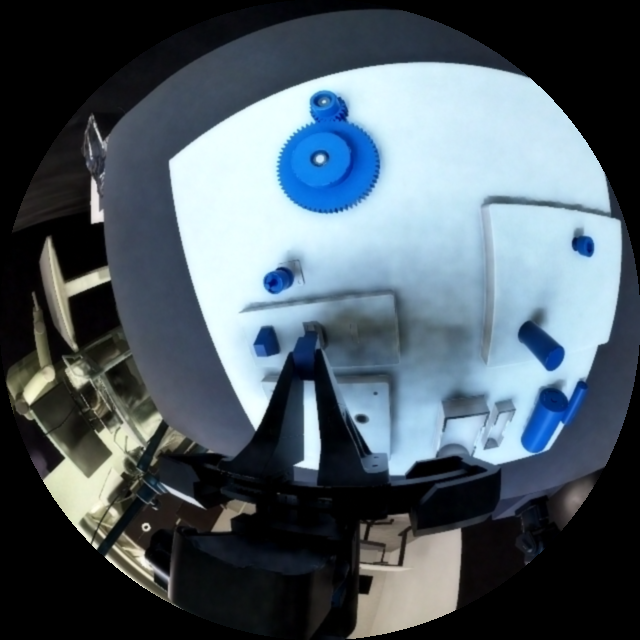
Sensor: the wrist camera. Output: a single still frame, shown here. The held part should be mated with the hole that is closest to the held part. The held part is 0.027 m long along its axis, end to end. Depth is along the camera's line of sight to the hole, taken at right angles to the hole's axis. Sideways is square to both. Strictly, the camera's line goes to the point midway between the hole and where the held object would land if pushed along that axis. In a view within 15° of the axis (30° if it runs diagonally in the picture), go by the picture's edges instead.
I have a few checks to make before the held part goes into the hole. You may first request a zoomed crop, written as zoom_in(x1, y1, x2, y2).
zoom_in(250, 290, 350, 390)
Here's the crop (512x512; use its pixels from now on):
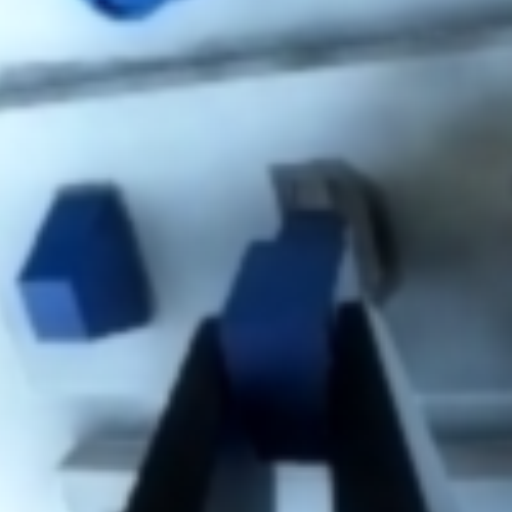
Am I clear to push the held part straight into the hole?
No. Tilt the held part's back end 10 degrees left, pivoting on its leading end. Then guide it straight in.
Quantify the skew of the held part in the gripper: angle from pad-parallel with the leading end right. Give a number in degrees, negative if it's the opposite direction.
0
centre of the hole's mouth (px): (339, 240)
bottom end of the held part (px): (325, 261)
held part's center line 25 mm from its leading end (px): (288, 387)
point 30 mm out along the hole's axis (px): (261, 358)
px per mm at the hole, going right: 7.4
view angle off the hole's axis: 32 degrees
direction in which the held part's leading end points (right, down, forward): [0.14, -0.48, 0.86]
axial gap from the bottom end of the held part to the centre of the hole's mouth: 6.7 mm
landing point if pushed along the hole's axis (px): (340, 238)
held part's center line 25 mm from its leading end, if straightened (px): (257, 365)
